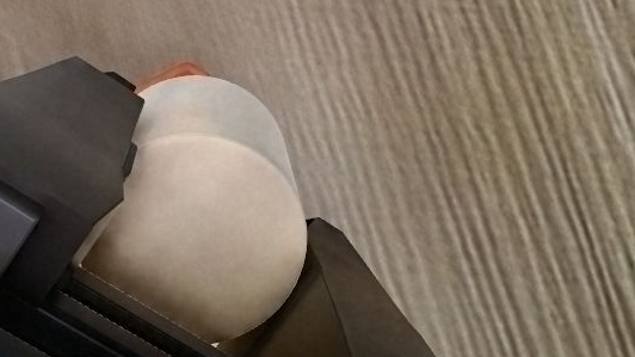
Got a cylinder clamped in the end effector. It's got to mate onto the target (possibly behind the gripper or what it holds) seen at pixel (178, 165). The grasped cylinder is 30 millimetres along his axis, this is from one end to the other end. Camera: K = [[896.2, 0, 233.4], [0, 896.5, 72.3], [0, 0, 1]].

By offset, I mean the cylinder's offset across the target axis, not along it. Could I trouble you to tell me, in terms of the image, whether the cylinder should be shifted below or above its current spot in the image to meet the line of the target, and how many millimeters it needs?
Above, 2.6 mm
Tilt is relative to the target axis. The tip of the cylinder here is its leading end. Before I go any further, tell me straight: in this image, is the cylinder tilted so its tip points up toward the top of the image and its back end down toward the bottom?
Yes
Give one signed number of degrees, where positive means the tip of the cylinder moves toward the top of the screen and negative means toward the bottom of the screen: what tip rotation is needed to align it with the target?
-24
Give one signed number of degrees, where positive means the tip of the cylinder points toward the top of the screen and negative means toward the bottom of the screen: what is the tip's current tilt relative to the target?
24
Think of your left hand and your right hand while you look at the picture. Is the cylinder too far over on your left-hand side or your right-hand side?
It's too far over on the right-hand side.
